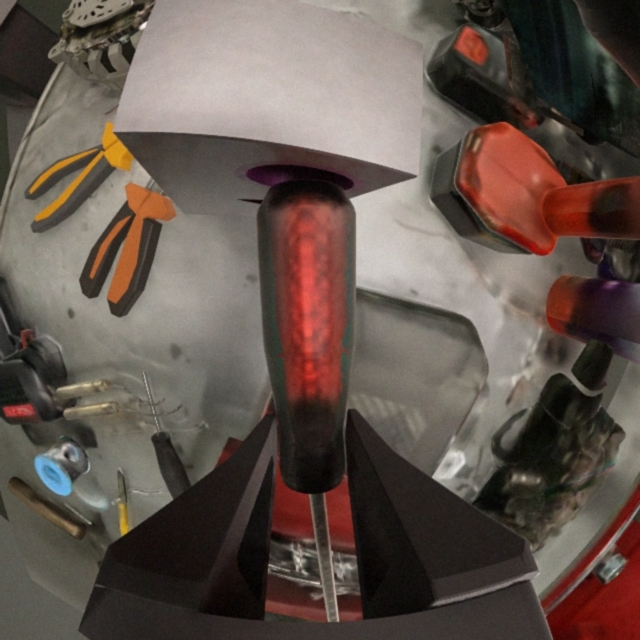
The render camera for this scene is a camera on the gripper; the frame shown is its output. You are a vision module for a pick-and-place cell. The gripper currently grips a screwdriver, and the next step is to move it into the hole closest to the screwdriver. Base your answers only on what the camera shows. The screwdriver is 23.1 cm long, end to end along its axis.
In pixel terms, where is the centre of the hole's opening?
[299, 179]

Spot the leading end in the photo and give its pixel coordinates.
[304, 186]

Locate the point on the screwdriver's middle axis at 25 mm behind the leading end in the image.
[309, 266]

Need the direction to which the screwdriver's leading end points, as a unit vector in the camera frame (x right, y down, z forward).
[-0.06, -0.99, -0.13]

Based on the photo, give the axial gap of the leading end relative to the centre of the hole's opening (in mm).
2

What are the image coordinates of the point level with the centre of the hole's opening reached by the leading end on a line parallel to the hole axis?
[305, 180]

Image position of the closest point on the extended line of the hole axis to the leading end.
[299, 186]

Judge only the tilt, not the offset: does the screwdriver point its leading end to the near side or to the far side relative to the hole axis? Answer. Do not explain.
far side

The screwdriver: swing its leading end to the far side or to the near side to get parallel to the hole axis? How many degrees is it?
4° to the near side

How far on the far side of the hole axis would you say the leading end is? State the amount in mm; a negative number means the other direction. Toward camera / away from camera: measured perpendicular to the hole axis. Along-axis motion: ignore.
0

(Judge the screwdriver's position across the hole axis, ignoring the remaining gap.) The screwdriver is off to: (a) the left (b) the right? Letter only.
b

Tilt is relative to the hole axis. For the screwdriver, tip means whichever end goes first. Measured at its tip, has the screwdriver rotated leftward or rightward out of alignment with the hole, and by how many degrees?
Leftward, 9°

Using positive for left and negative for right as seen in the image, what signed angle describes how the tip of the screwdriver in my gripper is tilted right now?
9°
